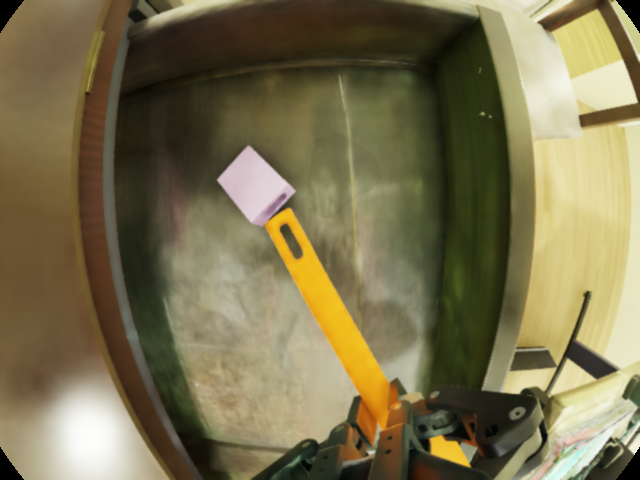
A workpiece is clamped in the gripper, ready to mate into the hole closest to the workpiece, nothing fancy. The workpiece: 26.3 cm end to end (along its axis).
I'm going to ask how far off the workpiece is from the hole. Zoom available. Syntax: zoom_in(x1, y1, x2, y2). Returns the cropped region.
zoom_in(230, 130, 400, 300)
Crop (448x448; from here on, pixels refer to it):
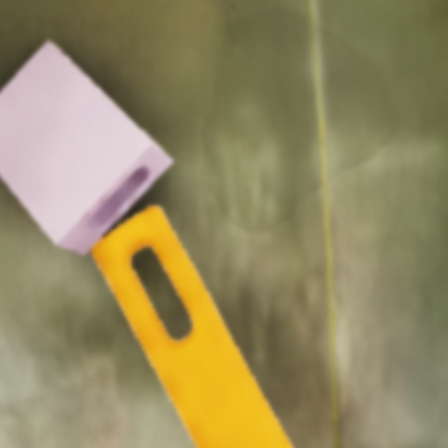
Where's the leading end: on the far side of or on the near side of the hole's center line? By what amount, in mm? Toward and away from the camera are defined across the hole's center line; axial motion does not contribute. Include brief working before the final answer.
Leading end at (122, 225), hole at (118, 198)
Gap along the axis ≈ 7.2 mm
Pushed straight in, it lands at (106, 207)
Its miss has a component of 1.8 px to the near side
Scale that way ≈ 1.92 px/mm
Offset = 1.8 / 1.92 = 0.9 mm
=> 0.9 mm to the near side
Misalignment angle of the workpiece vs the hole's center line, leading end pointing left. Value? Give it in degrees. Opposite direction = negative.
-13
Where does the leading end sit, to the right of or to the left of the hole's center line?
left
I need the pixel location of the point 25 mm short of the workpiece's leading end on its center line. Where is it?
(168, 309)
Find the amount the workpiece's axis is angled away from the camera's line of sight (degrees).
68
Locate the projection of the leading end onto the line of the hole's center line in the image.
(135, 216)
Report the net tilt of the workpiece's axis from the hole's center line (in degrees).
14
